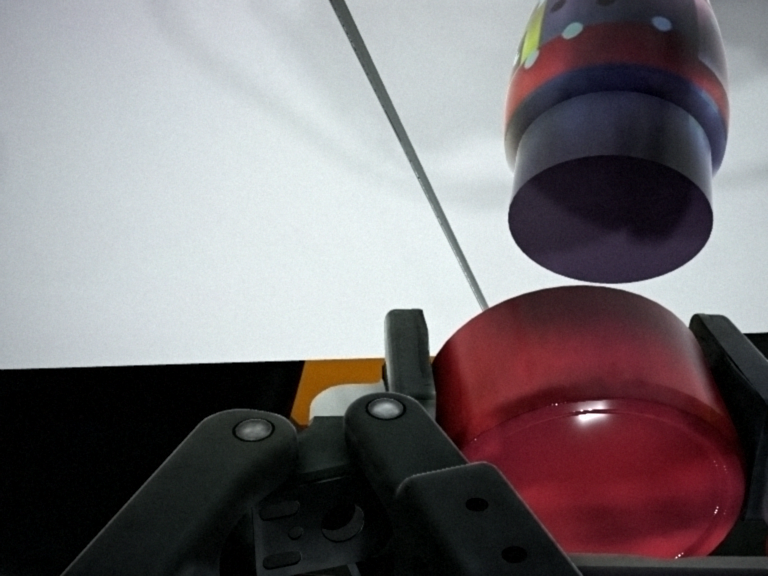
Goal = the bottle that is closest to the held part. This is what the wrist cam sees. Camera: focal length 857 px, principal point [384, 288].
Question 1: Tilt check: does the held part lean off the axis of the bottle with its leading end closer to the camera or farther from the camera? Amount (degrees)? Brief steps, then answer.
If it were straight, the held part would be seen about 61° from end-on
It's seen about 43° from end-on
Its rear end leans 61 - 43 = 18° closer to the camera, so its leading end points farther from the camera
Answer: farther, 18°

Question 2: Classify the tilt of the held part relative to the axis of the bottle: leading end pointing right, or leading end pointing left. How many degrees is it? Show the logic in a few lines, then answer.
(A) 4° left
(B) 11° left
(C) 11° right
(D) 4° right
Leading end at [561, 395]
20 mm back along its center line: [577, 477]
If it were straight, that would be at [552, 497]
The difference has a component of 23.5 px right
At about 6.04 px/mm, that's 23.5 / 6.04 = 3.9 mm
Its rear end leans asin(3.9 / 20) = 11° that way, so its leading end points left
Answer: B

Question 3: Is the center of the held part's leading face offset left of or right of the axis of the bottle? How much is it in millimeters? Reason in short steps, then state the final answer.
Leading end at [561, 395], bottle at [606, 224]
Gap along the axis ≈ 41.5 mm
Pushed straight on, it lands at [575, 224]
Its miss has a component of 31.3 px left
Scale that way ≈ 4.85 px/mm
Offset = 31.3 / 4.85 = 6.5 mm
Answer: left, 6.5 mm

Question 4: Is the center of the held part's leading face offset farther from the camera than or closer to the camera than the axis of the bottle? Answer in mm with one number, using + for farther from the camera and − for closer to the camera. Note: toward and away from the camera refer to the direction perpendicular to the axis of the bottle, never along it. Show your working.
Leading end at [561, 395], bottle at [606, 224]
Gap along the axis ≈ 41.5 mm
Pushed straight on, it lands at [575, 224]
Its miss has a component of 1.6 px farther from the camera
Scale that way ≈ 3.05 px/mm
Offset = 1.6 / 3.05 = 0.5 mm
Answer: +0.5
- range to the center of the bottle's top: 18.7 cm
